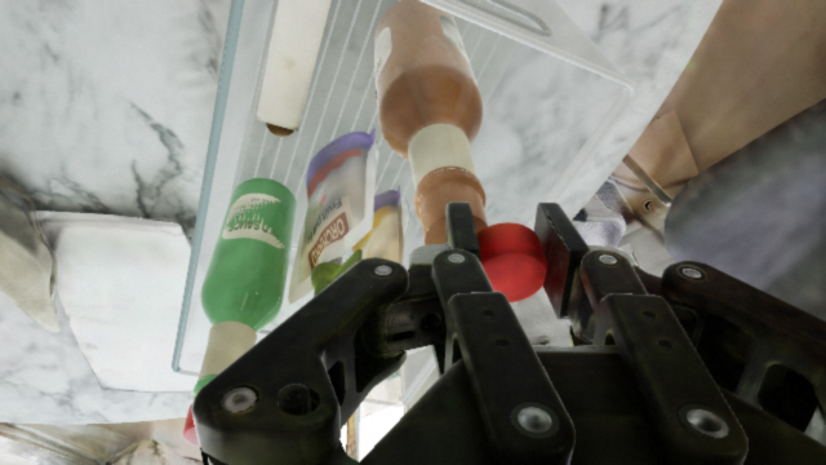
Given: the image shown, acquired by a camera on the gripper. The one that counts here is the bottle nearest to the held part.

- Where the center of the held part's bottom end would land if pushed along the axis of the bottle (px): (498, 233)
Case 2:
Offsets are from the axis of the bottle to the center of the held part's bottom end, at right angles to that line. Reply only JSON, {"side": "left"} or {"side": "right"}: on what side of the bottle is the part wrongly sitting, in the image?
{"side": "right"}
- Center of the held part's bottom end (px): (502, 250)
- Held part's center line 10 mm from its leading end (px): (506, 273)
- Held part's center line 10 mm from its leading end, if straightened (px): (508, 273)
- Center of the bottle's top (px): (457, 238)
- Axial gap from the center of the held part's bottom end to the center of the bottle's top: 8 mm
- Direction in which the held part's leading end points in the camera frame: [0.01, -0.68, 0.73]
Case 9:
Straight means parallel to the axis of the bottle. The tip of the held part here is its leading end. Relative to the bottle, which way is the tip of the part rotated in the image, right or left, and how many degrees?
Right, 4.0 degrees
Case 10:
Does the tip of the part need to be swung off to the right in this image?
No.
